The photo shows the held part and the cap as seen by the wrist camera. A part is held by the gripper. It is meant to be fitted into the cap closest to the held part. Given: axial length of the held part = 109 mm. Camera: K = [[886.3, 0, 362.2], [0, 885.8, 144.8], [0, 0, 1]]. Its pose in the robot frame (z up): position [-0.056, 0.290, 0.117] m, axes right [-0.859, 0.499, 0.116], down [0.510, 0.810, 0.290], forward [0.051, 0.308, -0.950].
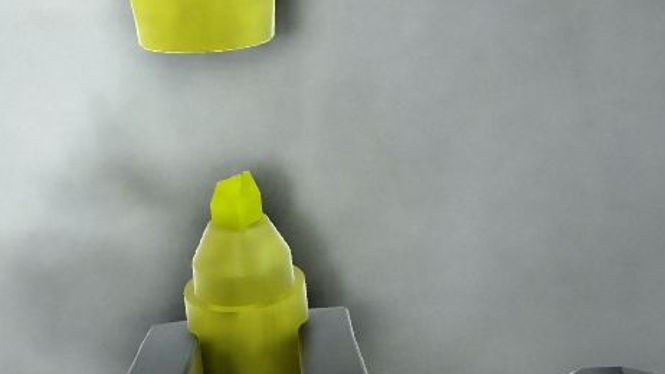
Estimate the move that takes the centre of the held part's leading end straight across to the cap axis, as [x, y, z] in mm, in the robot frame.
[1.7, -0.9, -0.1]
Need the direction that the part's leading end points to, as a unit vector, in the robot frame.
[-0.45, -0.89, -0.02]
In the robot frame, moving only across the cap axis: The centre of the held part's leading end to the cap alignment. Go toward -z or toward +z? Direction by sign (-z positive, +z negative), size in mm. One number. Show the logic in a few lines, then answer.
Move to the right ≈ -2.0 mm, along [-0.88, 0.47, -0.06]
Move away from the viewer ≈ 0.2 mm, along [0.05, -0.02, -1.00]
z: -2.0 × -0.06 + 0.2 × -1.0 = -0.1 mm
Answer: 0.1
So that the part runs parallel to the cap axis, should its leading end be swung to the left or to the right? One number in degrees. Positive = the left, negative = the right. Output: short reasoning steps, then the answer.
Leading end at (235, 169)
20 mm back along its center line: (250, 312)
If it were straight, that would be at (247, 311)
The difference has a component of 3.5 px to the right
At about 7.58 px/mm, that's 3.5 / 7.58 = 0.5 mm
Its tail end leans asin(0.5 / 20) = 1° that way, so its leading end points to the left
Answer: -1
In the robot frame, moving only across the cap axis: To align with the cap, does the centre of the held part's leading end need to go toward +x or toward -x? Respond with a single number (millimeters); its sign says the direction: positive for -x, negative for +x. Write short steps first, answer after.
Move to the right ≈ -2.0 mm, along [-0.88, 0.47, -0.06]
Move away from the viewer ≈ 0.2 mm, along [0.05, -0.02, -1.00]
x: -2.0 × -0.88 + 0.2 × 0.05 = 1.8 mm
Answer: -1.8
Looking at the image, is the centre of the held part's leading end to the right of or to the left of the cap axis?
right
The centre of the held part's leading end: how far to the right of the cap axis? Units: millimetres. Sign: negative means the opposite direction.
2.0
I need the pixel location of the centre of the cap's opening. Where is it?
(207, 40)
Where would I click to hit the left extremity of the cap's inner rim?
(145, 44)
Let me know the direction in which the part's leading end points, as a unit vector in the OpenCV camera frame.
[-0.06, -0.96, -0.28]
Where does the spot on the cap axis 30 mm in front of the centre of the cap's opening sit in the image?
(228, 266)
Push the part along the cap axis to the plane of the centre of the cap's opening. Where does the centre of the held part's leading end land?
(223, 39)
